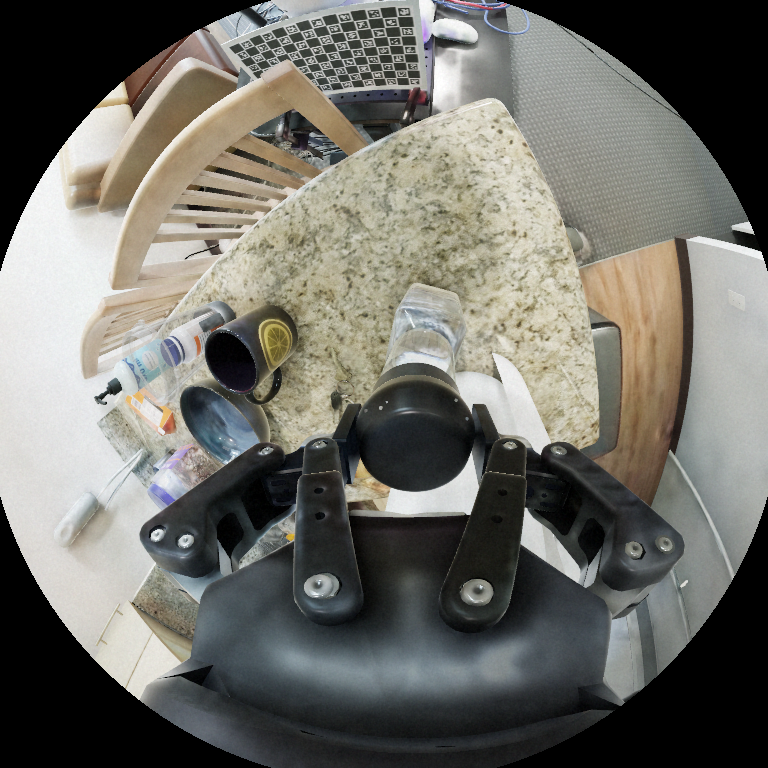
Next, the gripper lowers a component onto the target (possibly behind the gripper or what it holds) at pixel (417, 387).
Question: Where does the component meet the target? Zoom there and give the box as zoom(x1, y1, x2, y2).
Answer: zoom(320, 310, 520, 510)
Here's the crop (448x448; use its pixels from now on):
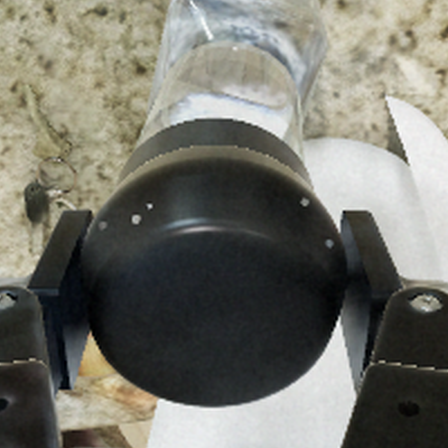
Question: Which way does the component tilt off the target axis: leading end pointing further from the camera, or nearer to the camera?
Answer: Further
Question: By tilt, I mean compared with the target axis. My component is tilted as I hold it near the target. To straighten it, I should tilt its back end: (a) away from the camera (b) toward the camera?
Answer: a
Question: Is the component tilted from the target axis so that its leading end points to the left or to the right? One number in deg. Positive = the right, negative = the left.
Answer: -5
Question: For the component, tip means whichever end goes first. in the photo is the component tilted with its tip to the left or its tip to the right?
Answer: left
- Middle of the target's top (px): (217, 173)
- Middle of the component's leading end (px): (214, 211)
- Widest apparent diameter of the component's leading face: 202 px
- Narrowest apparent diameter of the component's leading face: 174 px
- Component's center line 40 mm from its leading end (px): (211, 324)
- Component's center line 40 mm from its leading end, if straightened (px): (191, 333)
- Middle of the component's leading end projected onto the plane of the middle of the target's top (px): (220, 175)
